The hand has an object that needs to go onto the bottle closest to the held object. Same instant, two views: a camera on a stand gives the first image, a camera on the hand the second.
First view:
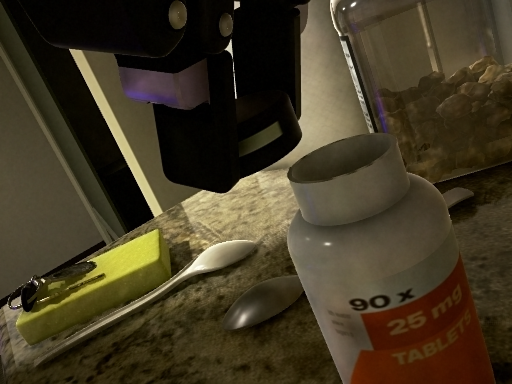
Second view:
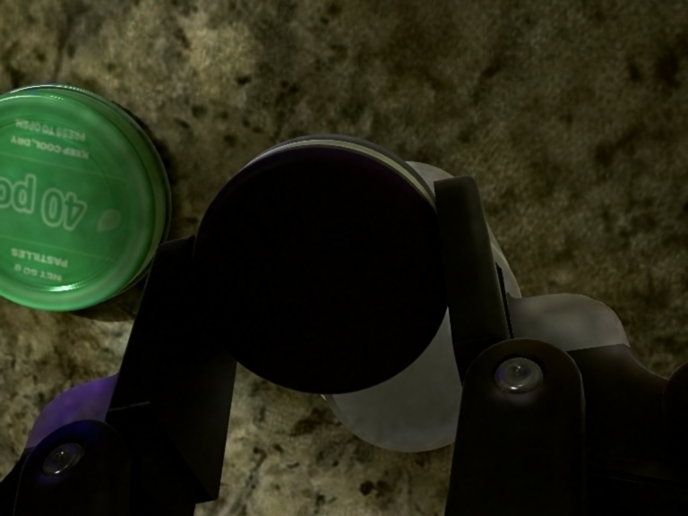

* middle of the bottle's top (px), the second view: (409, 371)
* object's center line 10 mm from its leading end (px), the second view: (322, 271)
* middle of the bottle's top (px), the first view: (340, 156)
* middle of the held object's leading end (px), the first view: (243, 155)
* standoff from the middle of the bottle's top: 9.1 mm
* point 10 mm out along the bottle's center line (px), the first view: (329, 126)
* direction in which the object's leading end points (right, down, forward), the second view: [0.10, -0.31, 0.94]
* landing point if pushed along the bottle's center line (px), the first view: (253, 181)
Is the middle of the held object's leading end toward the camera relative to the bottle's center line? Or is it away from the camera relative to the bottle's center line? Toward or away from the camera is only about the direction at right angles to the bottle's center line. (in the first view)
away
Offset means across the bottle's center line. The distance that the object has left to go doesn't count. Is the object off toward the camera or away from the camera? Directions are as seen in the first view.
away from the camera
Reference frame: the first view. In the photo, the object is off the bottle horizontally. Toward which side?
The left side
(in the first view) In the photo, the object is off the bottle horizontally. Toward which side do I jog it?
The right side
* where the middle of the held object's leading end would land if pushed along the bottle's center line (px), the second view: (334, 238)
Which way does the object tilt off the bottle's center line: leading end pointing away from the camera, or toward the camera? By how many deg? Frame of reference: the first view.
away, 3°
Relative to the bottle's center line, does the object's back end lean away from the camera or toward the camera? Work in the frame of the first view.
toward
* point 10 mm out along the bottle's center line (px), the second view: (409, 395)
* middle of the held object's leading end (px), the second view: (329, 252)
